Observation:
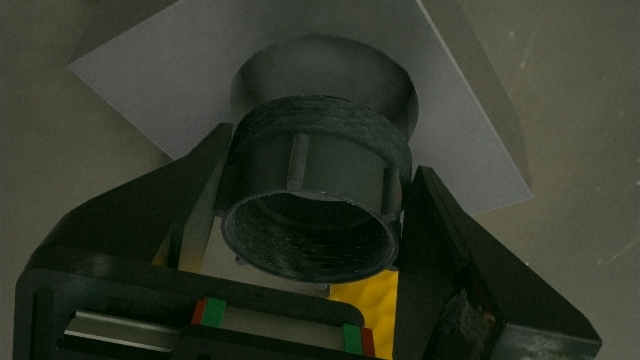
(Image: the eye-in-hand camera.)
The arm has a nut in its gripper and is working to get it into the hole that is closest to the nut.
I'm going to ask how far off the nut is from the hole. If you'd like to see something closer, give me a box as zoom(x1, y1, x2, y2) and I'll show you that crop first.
zoom(150, 0, 480, 330)
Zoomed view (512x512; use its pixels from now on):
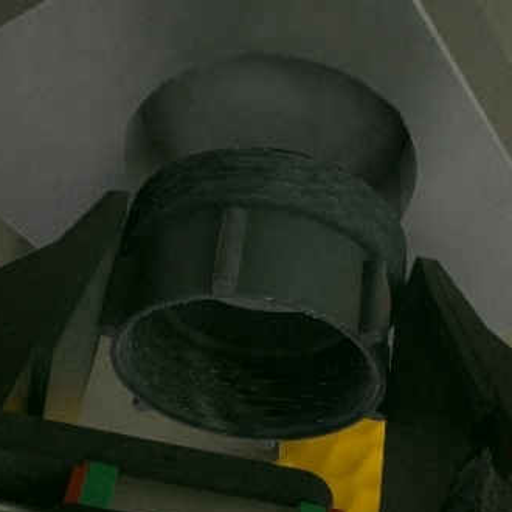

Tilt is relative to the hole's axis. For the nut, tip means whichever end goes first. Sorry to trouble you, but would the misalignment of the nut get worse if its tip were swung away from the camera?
No

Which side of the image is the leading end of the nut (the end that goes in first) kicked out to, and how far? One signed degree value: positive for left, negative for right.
-2°

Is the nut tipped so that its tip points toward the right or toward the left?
Its tip points toward the right.

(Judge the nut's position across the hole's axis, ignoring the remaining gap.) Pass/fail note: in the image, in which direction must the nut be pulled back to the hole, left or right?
Left

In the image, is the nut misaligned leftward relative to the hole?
No

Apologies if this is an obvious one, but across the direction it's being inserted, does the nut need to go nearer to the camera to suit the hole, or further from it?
nearer

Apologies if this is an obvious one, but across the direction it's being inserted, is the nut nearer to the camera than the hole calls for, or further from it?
further

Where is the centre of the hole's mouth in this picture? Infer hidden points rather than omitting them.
(269, 174)

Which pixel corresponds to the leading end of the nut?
(265, 241)

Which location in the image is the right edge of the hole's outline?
(417, 189)

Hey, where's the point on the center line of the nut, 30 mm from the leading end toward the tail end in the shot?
(246, 367)

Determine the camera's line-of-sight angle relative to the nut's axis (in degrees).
51 degrees

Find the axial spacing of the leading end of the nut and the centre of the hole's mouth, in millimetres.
14 mm

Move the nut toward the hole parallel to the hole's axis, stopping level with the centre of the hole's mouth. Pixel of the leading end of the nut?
(270, 192)

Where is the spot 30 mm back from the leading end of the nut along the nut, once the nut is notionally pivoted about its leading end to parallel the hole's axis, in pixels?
(253, 362)

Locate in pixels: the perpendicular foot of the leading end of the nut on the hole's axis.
(264, 223)
